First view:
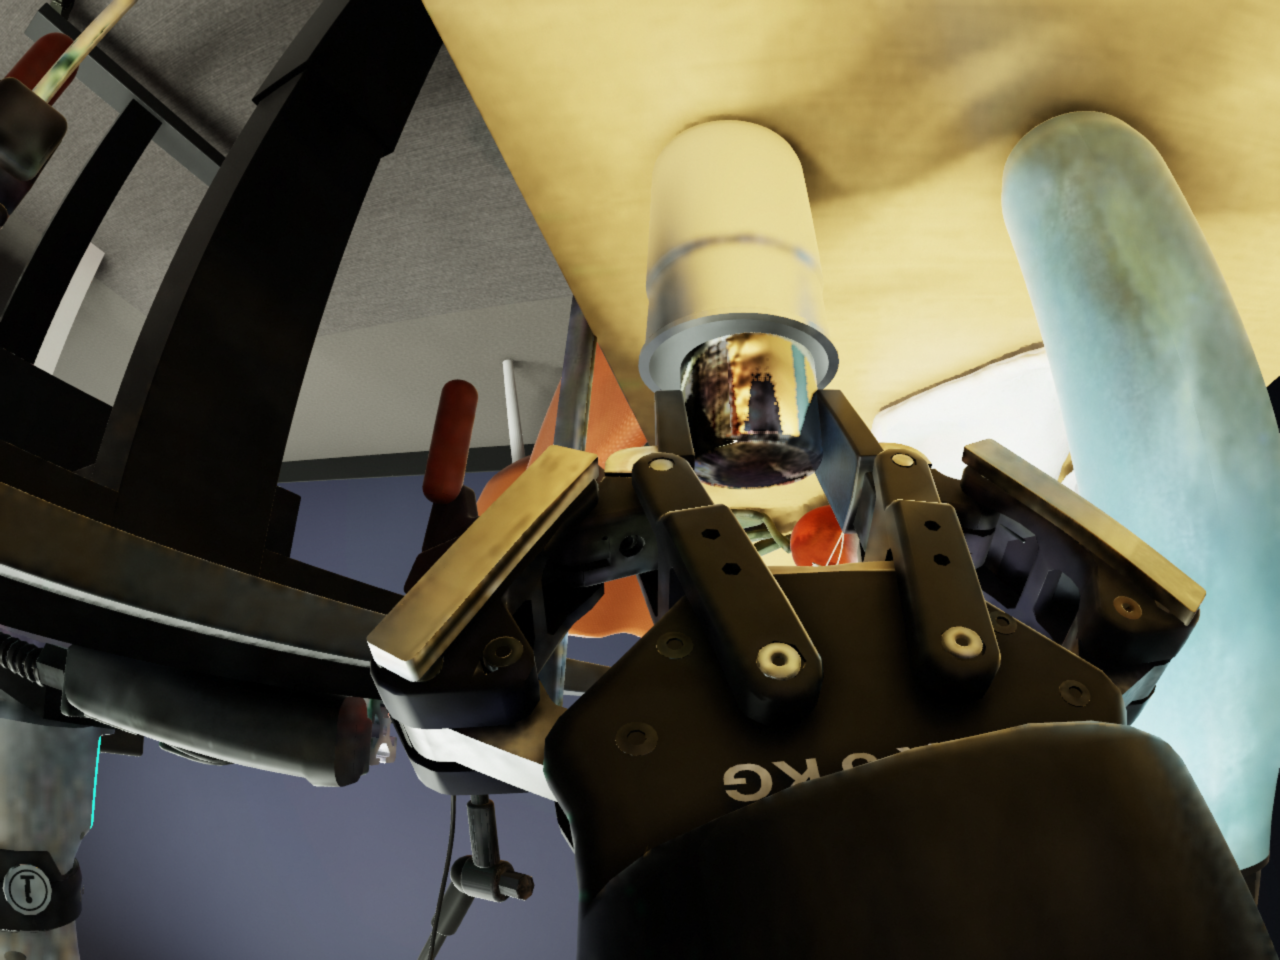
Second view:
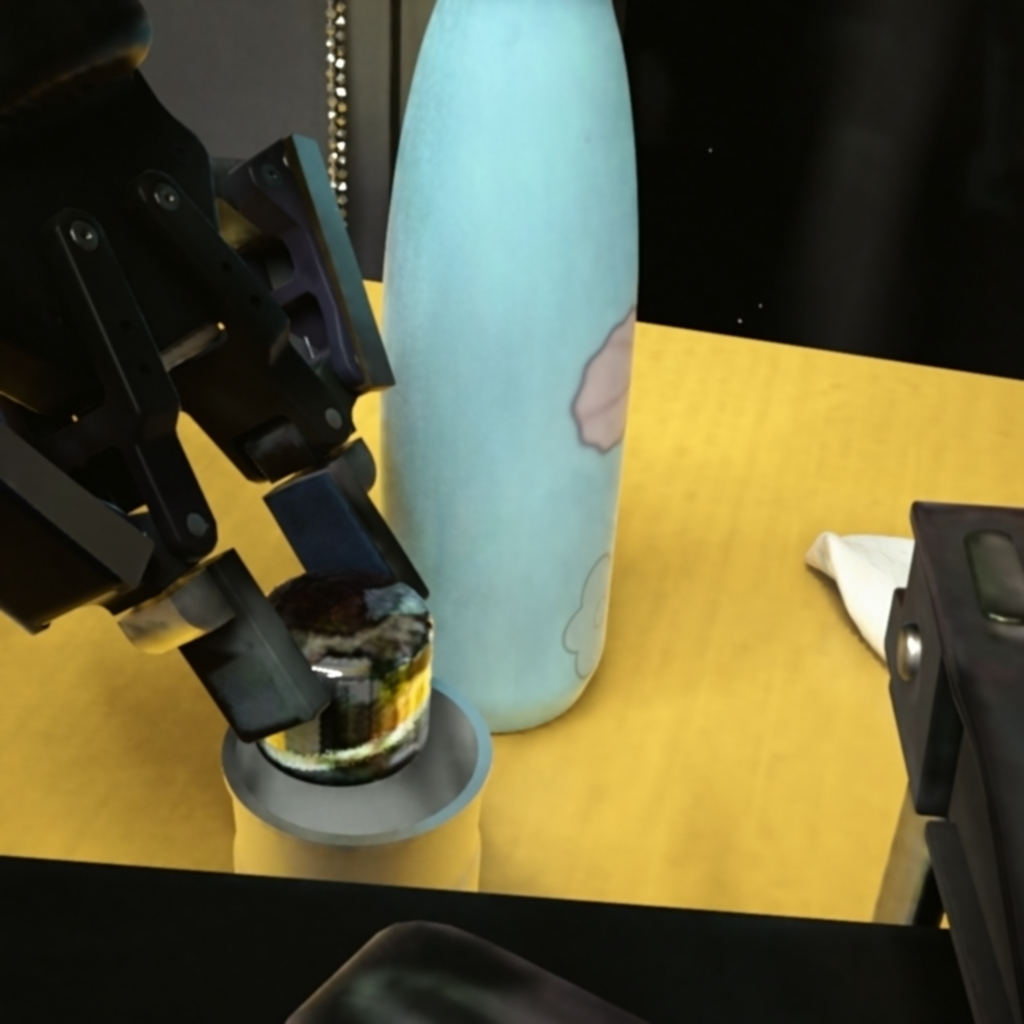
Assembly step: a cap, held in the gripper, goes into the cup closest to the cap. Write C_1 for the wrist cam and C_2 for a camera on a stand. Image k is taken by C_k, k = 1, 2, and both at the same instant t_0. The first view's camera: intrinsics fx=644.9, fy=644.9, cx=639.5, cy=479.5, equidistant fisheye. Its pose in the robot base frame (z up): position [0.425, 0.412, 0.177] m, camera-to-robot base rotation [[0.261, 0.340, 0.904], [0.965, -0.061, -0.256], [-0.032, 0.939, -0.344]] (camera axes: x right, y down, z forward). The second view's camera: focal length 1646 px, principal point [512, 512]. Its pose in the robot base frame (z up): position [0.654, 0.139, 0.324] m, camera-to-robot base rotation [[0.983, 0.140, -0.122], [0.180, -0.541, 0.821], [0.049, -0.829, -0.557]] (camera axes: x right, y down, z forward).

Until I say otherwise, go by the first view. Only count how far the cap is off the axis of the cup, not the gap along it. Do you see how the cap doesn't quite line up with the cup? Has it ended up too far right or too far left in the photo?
It's ended up too far right.
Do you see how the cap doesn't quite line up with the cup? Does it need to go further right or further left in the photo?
It needs to go further left.
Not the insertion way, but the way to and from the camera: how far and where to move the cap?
4.8 mm farther from the camera
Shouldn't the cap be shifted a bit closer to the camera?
No
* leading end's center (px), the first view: [747, 366]
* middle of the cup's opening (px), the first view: [738, 367]
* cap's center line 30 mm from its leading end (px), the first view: [752, 466]
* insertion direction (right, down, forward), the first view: [0.03, -0.94, 0.34]
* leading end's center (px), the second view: [340, 729]
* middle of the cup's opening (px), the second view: [358, 750]
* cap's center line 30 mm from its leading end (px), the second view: [340, 617]
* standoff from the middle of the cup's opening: 2.7 mm
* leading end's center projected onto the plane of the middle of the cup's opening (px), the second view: [340, 738]
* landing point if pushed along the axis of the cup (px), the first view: [746, 358]
